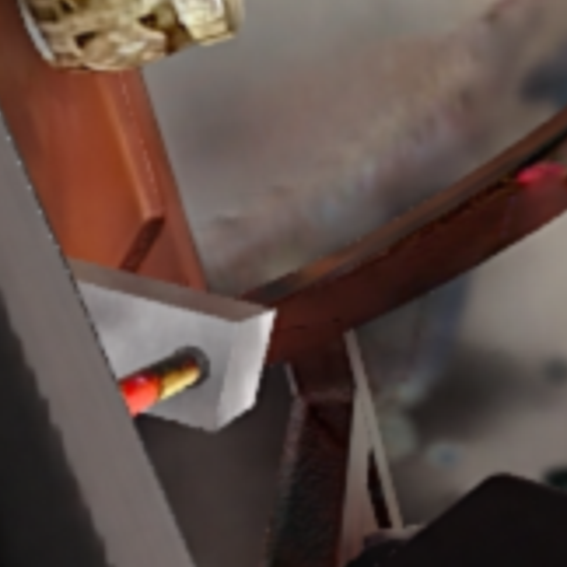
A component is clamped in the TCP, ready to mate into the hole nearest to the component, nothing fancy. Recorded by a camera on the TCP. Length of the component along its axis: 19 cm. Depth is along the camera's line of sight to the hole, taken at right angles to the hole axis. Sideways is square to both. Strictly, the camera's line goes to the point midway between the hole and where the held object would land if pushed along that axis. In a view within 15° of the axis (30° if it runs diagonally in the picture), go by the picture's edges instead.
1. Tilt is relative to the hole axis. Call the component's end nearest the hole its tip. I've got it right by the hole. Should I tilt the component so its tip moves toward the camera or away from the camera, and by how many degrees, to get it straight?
Tip away from the camera, 9°
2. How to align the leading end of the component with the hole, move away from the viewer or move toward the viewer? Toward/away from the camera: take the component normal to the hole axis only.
away
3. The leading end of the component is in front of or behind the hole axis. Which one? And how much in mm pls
4 mm in front
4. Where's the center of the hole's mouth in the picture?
[189, 366]
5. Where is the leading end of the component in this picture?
[186, 366]
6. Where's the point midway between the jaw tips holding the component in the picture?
[1, 456]
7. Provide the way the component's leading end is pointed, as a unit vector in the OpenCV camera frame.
[0.42, -0.19, 0.89]
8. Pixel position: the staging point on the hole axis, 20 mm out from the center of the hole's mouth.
[162, 378]
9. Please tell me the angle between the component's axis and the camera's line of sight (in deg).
27
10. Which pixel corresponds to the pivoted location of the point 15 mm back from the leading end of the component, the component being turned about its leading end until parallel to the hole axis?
[164, 375]
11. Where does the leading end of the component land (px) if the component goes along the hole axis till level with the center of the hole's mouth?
[206, 357]
